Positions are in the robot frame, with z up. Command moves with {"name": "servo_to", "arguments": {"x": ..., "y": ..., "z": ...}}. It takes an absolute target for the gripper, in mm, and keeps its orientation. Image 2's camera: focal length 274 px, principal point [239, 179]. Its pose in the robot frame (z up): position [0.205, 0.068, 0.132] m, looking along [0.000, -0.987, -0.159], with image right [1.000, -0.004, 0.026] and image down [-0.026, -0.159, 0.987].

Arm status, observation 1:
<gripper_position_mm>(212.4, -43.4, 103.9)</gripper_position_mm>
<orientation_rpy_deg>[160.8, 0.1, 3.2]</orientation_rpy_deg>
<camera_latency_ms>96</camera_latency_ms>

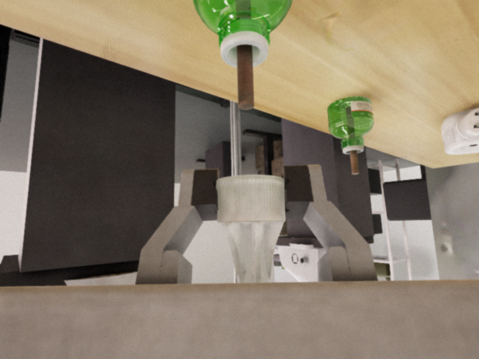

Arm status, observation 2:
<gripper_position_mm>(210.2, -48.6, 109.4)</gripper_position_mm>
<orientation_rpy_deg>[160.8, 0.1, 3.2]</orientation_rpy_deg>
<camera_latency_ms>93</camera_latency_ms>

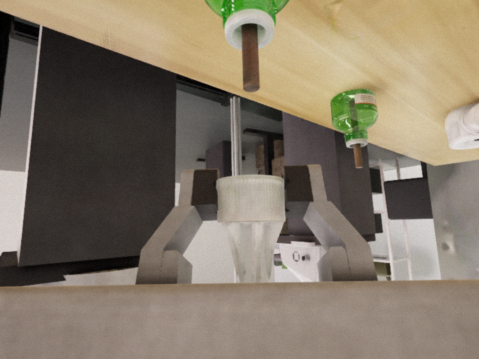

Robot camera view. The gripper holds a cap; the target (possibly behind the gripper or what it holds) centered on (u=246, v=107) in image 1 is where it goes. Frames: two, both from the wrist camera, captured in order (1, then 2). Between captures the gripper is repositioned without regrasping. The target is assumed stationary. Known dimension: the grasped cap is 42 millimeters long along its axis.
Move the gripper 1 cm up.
{"name": "servo_to", "arguments": {"x": 210.2, "y": -48.6, "z": 119.4}}
